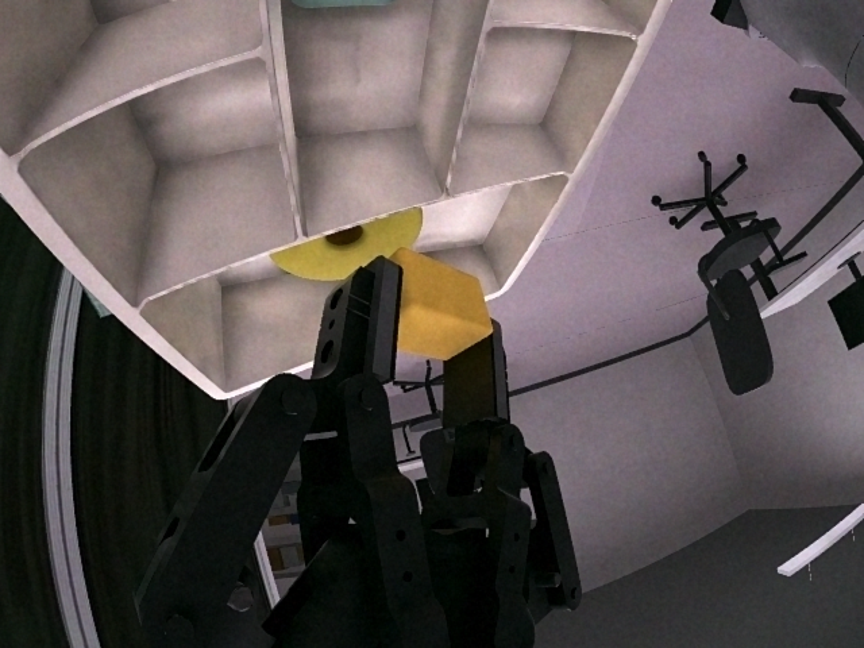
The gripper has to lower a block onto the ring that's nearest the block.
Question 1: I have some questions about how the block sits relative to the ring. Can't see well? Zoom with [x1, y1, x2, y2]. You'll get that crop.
[100, 0, 580, 480]
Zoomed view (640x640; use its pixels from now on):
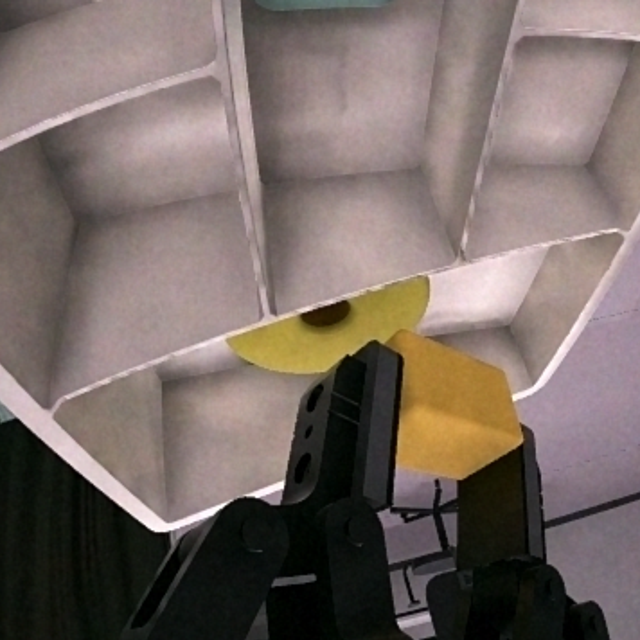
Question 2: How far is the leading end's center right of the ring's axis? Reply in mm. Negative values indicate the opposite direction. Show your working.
Leading end at x=426, y=373, ring at x=326, y=317
Gap along the axis ≈ 32.9 mm
Pushed straight on, it lands at x=398, y=276
Its miss has a component of 79.9 px right
Scale that way ≈ 3.43 px/mm
Offset = 79.9 / 3.43 = 23.3 mm
So: 23.3
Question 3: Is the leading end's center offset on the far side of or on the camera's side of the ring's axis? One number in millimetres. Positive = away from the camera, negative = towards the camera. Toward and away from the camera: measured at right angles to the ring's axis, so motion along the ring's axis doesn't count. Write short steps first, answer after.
Leading end at x=426, y=373, ring at x=326, y=317
Gap along the axis ≈ 32.9 mm
Pushed straight on, it lands at x=398, y=276
Its miss has a component of 23.4 px towards the camera
Scale that way ≈ 2.1 px/mm
Offset = 23.4 / 2.1 = 11.1 mm
So: -11.1
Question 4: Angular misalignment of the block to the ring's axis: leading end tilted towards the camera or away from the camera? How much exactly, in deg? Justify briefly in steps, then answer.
Leading end at x=426, y=373
20 mm back along its center line: x=440, y=442
If it were straight, that would be at x=446, y=443
The difference has a component of 2.8 px towards the camera
At about 1.58 px/mm, that's 2.8 / 1.58 = 1.8 mm
Its back end leans asin(1.8 / 20) = 5° that way, so its leading end points away from the camera
So: Away, 5°
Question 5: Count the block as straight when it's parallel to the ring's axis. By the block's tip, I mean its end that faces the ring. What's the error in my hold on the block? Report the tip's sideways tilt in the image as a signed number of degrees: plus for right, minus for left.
5°
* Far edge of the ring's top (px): x=344, y=370
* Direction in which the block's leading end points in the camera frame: [-0.17, -0.87, 0.47]
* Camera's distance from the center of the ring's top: 16.6 cm
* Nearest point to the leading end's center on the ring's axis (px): x=344, y=413
